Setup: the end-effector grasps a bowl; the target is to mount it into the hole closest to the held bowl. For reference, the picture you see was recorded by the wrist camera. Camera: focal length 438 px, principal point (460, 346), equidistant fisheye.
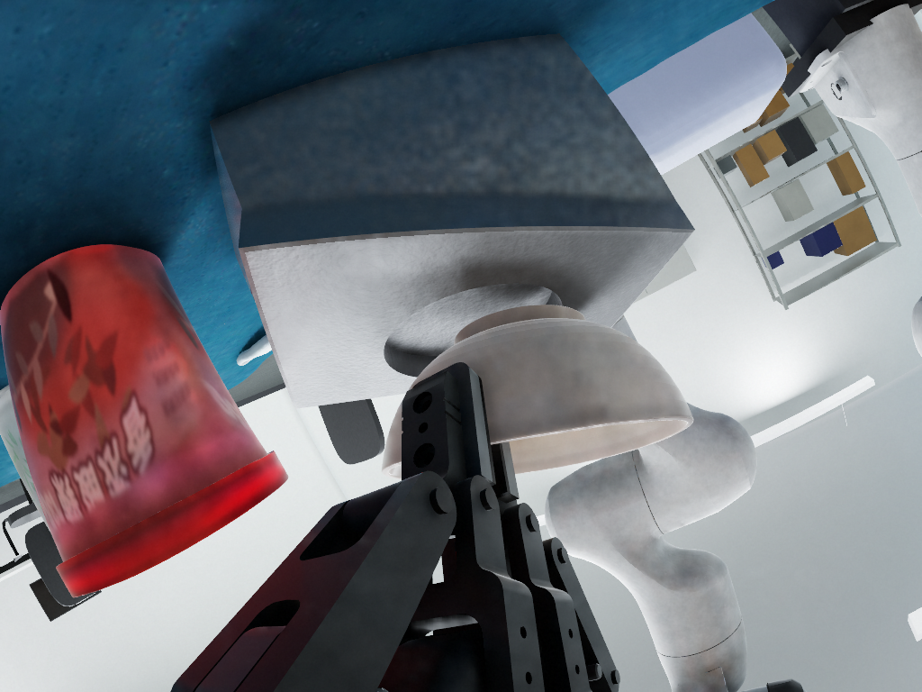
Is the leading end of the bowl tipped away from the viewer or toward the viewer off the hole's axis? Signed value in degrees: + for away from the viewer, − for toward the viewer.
-3
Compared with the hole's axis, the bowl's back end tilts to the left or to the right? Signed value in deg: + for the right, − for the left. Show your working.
Leading end at (520, 334)
50 mm back along its center line: (539, 452)
If it were straight, that would be at (557, 446)
The difference has a component of 19.2 px to the left
At about 2.58 px/mm, that's 19.2 / 2.58 = 7.4 mm
Its back end leans asin(7.4 / 50) = 9° that way, so its leading end points to the right
So: -9
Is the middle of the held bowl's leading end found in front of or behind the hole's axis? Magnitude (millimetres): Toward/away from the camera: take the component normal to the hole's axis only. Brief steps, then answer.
Leading end at (520, 334), hole at (475, 337)
Gap along the axis ≈ 7.0 mm
Pushed straight in, it lands at (515, 320)
Its miss has a component of 3.5 px toward the viewer
Scale that way ≈ 1.03 px/mm
Offset = 3.5 / 1.03 = 3.4 mm
So: In front, 3.4 mm
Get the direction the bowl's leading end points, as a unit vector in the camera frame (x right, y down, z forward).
[-0.11, -0.92, 0.37]
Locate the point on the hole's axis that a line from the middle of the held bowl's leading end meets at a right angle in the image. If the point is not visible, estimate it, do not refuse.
(479, 351)
